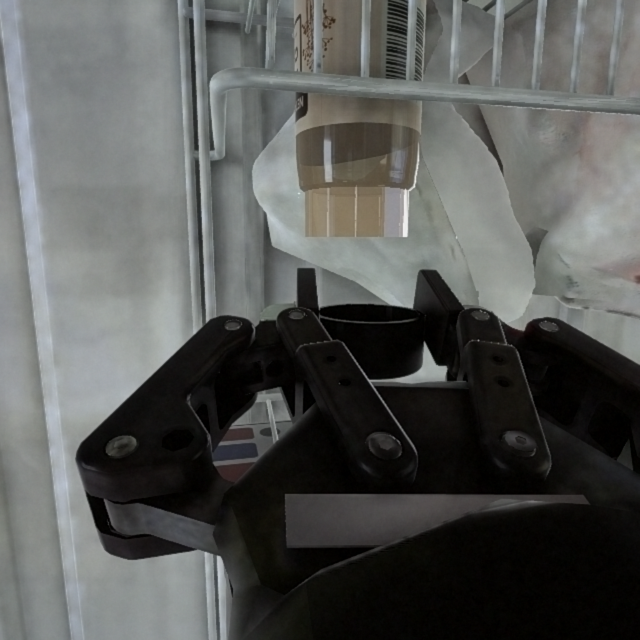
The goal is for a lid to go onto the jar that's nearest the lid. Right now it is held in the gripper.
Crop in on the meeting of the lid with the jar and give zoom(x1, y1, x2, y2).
zoom(290, 180, 490, 380)
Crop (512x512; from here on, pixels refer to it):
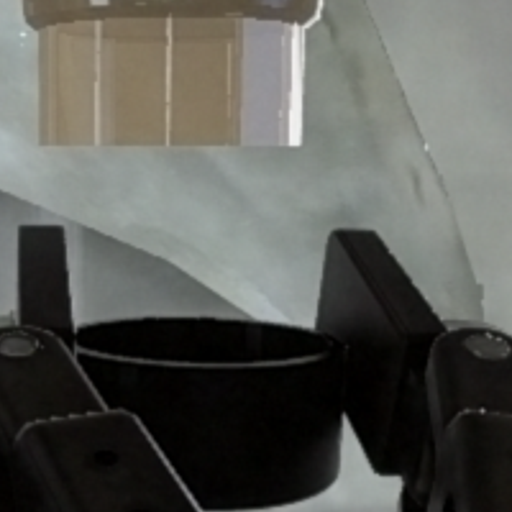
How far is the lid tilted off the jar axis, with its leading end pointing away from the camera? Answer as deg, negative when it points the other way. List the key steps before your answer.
Leading end at (198, 338)
20 mm back along its center line: (194, 465)
If it were straight, that would be at (193, 465)
The difference has a component of 0.2 px closer to the camera
At about 1.89 px/mm, that's 0.2 / 1.89 = 0.1 mm
Its tail end leans asin(0.1 / 20) = 0° that way
So: 0
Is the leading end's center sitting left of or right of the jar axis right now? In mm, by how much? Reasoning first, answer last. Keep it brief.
Leading end at (198, 338), jar at (167, 147)
Gap along the axis ≈ 28.2 mm
Pushed straight on, it lands at (204, 147)
Its miss has a component of 36.9 px right
Scale that way ≈ 6.85 px/mm
Offset = 36.9 / 6.85 = 5.4 mm
So: 5.4 mm right
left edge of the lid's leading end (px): (53, 334)
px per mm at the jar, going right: 6.8
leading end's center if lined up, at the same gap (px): (162, 336)
